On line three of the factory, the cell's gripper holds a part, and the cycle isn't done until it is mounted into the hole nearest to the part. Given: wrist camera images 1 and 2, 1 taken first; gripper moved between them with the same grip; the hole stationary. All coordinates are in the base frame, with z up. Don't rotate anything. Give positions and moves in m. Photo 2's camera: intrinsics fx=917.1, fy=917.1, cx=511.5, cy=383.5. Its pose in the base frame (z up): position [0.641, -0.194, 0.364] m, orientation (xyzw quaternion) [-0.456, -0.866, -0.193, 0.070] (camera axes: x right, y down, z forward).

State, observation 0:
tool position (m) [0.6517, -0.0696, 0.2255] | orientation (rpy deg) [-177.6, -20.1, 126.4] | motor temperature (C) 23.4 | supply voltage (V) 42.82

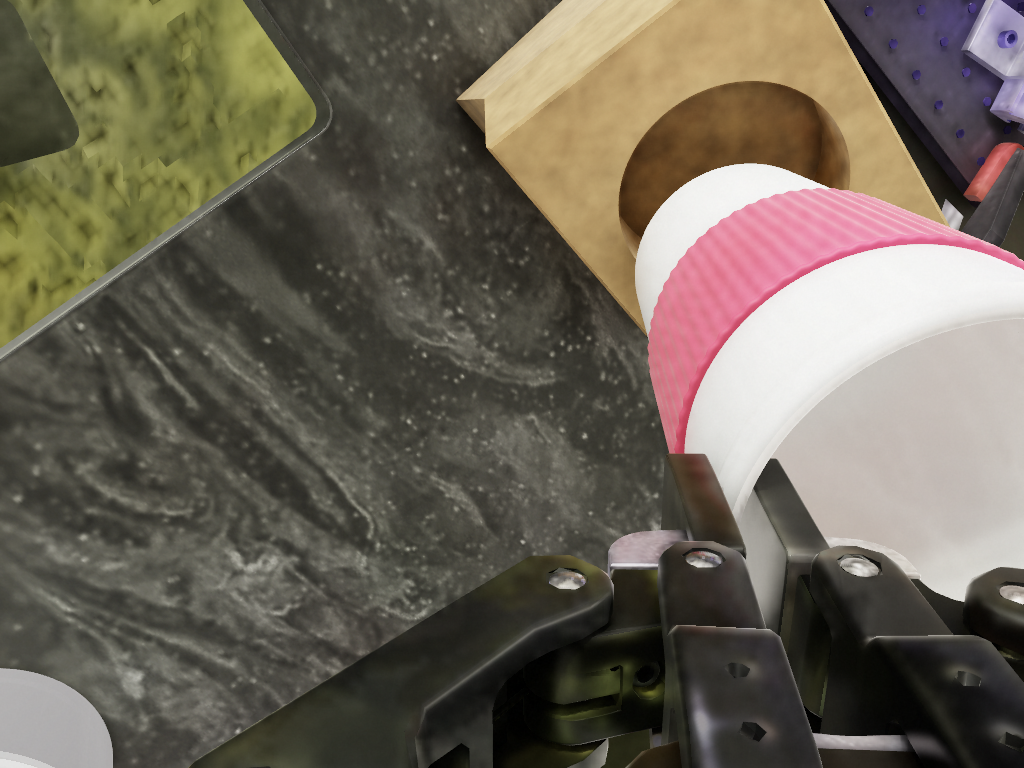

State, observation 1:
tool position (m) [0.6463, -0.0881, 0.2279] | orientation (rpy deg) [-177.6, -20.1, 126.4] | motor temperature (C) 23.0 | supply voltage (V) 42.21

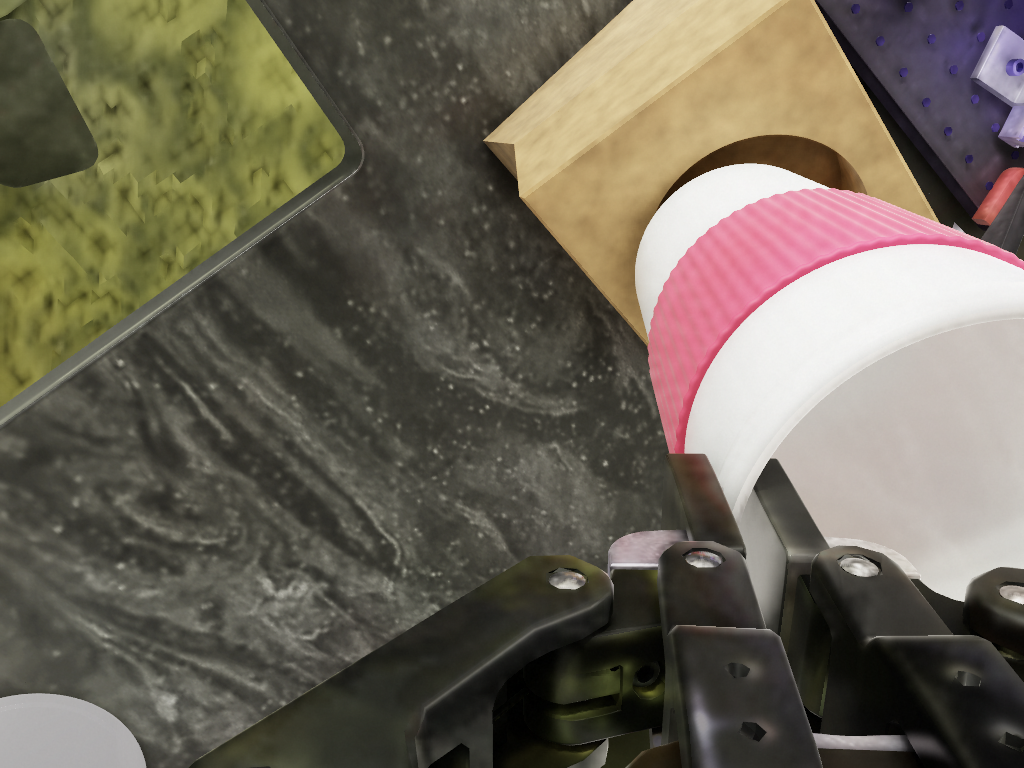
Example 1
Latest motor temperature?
23.0 C
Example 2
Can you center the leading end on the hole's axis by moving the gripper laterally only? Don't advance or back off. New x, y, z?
[0.6383, -0.0852, 0.2315]
